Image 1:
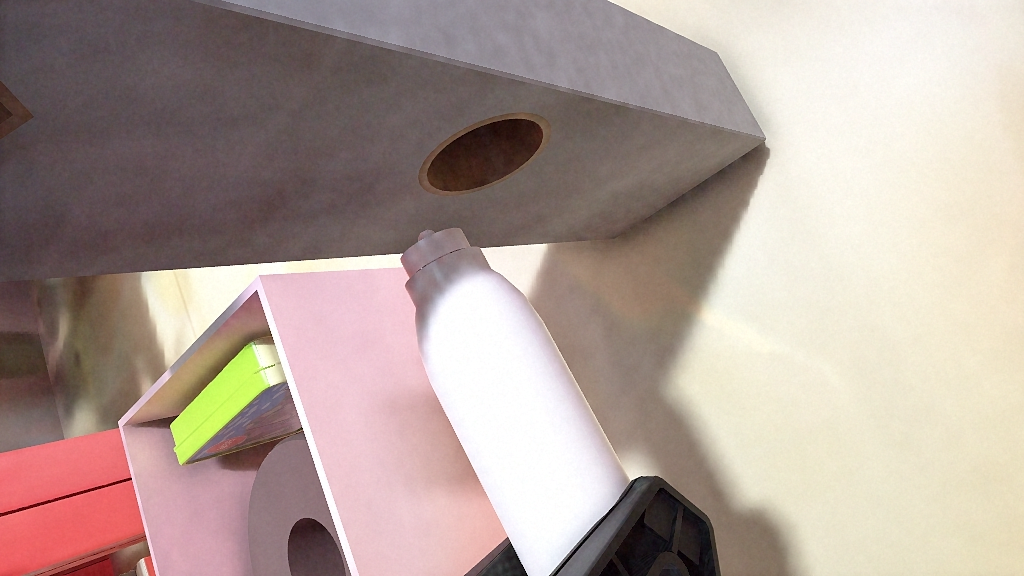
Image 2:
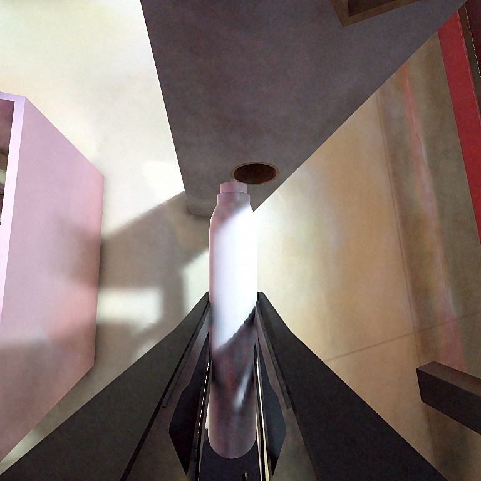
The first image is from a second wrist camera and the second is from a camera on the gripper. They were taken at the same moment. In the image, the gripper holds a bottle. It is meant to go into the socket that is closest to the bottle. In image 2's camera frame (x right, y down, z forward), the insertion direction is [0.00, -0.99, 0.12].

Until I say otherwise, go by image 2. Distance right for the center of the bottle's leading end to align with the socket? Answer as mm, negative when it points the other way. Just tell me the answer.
+10.7
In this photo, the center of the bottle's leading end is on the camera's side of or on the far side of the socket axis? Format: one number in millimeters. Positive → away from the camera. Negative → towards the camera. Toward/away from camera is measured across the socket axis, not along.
-12.1
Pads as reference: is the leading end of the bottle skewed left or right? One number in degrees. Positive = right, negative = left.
-0.1
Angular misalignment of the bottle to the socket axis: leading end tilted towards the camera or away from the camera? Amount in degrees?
7.2° towards
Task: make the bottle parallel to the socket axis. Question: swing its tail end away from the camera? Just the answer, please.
No
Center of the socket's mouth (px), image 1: [485, 157]
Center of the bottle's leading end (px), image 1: [423, 231]
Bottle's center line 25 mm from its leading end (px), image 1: [486, 349]
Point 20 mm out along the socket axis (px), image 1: [527, 252]
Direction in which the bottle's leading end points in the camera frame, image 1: [-0.47, -0.87, 0.15]
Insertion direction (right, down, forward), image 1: [-0.38, -0.90, 0.23]
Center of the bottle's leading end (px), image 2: [233, 179]
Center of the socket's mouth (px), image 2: [254, 174]
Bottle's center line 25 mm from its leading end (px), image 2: [233, 231]
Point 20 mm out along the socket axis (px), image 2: [255, 210]
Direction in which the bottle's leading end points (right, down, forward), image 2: [0.01, -1.00, -0.01]
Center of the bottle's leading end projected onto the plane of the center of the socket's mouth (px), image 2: [233, 163]
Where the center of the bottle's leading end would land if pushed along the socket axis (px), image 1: [409, 194]
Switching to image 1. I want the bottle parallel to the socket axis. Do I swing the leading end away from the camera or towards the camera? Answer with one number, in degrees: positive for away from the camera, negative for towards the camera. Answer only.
+4.5
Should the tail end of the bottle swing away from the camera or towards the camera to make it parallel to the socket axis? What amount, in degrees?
4.5° towards
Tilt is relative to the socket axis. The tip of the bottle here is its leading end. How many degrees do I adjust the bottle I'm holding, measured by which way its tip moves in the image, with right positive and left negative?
5.7°
